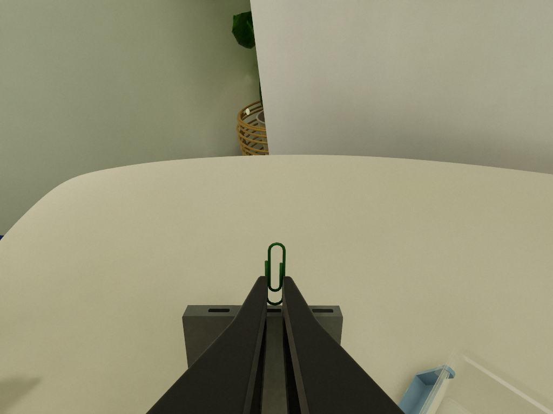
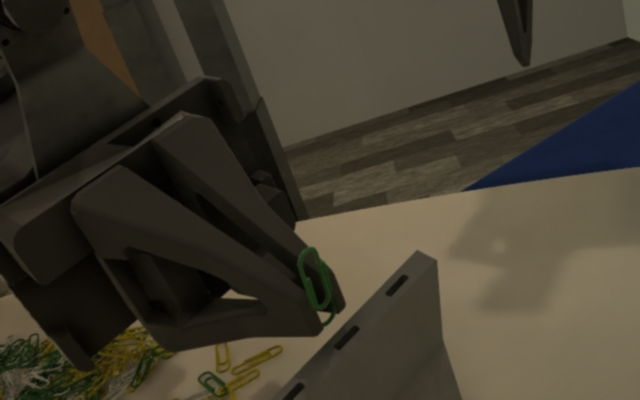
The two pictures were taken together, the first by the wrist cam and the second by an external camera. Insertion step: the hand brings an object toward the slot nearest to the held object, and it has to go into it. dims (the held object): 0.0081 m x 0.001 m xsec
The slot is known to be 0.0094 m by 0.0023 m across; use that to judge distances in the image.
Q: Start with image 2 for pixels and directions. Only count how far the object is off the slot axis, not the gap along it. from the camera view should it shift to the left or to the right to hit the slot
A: to the right

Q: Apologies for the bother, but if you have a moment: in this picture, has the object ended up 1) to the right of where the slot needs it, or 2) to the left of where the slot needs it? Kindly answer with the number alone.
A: 2

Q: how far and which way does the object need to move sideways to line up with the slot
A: 4 mm right

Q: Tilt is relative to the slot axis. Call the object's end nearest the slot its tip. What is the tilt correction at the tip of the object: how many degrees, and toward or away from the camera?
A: 1.8° away from the camera

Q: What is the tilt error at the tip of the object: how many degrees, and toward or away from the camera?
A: 1.8° toward the camera

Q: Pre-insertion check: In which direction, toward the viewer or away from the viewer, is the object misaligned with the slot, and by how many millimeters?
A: Away from the viewer, 2 mm

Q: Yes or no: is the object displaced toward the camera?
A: No
